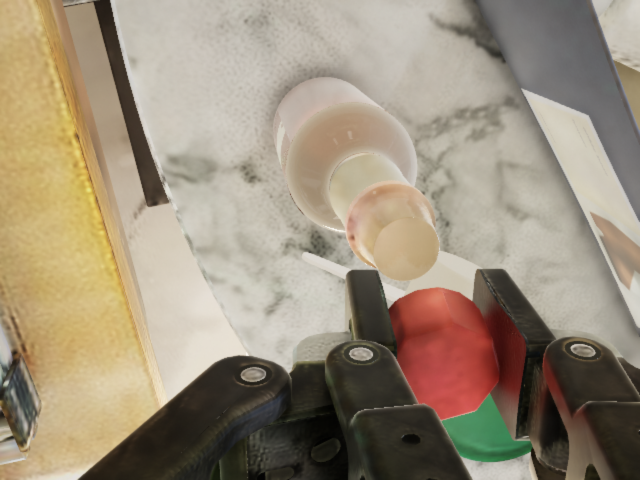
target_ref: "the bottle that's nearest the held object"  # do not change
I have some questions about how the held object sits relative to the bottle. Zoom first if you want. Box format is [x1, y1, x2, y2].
[290, 130, 550, 390]
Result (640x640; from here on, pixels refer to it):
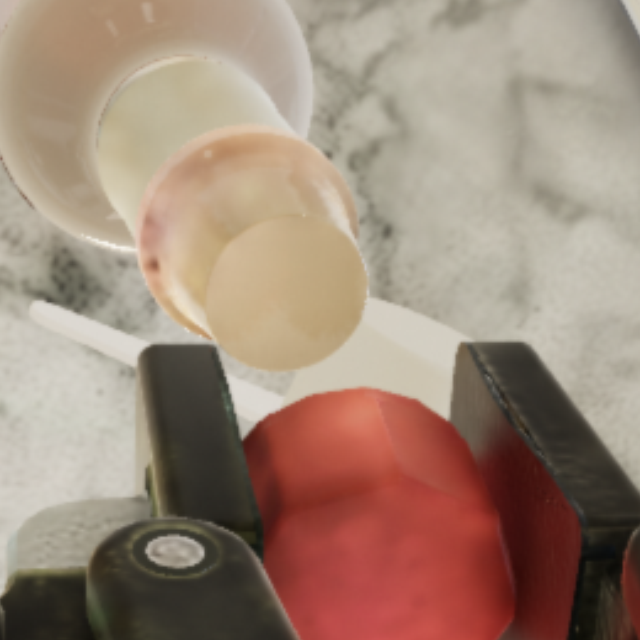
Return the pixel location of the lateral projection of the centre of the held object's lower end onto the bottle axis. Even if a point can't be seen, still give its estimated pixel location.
[377, 430]
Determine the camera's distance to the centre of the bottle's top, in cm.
19.4 cm
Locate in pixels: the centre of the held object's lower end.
[344, 504]
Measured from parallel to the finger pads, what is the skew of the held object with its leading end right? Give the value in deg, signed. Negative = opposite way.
0
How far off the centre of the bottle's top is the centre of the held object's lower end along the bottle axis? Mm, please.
34.9 mm
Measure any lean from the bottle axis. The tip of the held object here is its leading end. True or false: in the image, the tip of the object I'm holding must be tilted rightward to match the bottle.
False
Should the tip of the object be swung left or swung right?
It should be swung left.
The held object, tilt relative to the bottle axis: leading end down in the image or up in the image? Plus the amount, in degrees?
up, 7°
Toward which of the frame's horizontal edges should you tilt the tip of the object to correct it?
Toward the bottom edge
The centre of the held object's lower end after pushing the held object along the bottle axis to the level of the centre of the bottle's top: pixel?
[260, 359]
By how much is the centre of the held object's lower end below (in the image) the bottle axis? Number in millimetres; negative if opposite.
7.2
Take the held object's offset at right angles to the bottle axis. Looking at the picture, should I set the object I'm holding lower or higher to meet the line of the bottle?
higher
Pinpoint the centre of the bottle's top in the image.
[287, 295]
